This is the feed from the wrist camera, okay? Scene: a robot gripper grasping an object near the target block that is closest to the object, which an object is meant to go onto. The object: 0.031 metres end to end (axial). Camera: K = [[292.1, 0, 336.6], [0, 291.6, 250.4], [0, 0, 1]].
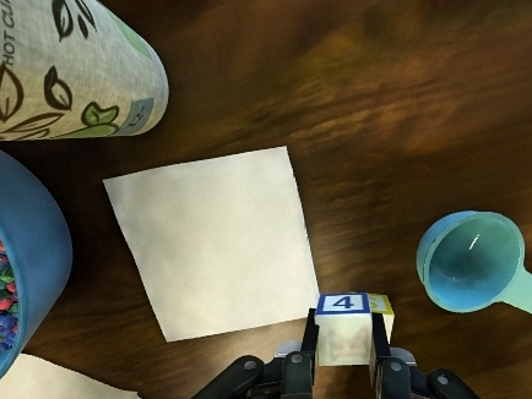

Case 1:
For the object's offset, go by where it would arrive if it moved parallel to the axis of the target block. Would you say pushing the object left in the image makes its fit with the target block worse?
Yes
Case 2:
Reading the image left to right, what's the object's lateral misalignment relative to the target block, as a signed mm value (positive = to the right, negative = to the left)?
-14 mm
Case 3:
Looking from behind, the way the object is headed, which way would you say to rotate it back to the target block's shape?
Clockwise.
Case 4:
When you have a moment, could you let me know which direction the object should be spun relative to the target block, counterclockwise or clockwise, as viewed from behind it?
Clockwise
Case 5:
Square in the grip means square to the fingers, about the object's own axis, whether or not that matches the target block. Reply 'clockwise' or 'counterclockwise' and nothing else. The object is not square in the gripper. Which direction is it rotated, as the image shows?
counterclockwise
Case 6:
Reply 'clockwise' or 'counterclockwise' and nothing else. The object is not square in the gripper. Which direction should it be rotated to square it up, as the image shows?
clockwise
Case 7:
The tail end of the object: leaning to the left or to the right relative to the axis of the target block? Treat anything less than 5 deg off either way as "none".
none
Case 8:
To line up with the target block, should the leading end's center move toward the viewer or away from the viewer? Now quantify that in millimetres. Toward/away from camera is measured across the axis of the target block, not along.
Away, 16 mm
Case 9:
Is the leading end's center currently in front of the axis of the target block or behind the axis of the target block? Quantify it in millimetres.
In front, 16 mm
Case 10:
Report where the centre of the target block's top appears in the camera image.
(368, 333)
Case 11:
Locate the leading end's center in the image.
(345, 315)
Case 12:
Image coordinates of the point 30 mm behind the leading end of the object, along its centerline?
(345, 339)
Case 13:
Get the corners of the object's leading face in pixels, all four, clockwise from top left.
(319, 293), (367, 291), (370, 336), (323, 338)
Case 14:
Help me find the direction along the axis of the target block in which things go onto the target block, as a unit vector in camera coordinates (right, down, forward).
[0.00, -0.29, 0.96]
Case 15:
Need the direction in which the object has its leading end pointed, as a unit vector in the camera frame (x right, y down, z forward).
[0.03, -0.21, 0.98]
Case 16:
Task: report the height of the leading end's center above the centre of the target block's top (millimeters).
2 mm
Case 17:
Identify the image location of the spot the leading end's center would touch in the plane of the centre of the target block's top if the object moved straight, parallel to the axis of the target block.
(345, 313)
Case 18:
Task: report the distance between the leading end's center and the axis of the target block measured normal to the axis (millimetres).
21 mm
